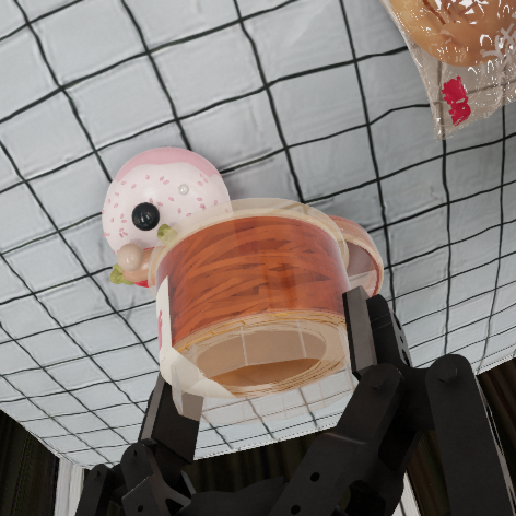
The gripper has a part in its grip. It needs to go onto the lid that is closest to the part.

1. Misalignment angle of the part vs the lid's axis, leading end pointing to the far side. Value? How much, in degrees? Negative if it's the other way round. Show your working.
If it were straight, the part would be seen about 43° from end-on
It's seen about 54° from end-on
Its back end leans 54 - 43 = 11° to the far side, so its leading end points to the near side
So: -11
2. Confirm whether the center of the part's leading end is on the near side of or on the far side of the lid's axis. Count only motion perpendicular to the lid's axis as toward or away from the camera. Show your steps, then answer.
Leading end at (247, 265), lid at (314, 293)
Gap along the axis ≈ 10.7 mm
Pushed straight on, it lands at (244, 249)
Its miss has a component of 60.1 px to the near side
Scale that way ≈ 1.51 px/mm
Offset = 60.1 / 1.51 = 39.8 mm
So: near side
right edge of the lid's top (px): (384, 273)
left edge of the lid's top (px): (242, 311)
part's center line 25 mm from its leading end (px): (256, 316)
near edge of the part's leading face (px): (223, 200)
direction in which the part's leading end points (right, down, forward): [-0.13, -0.73, 0.67]
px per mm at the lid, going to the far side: 1.3
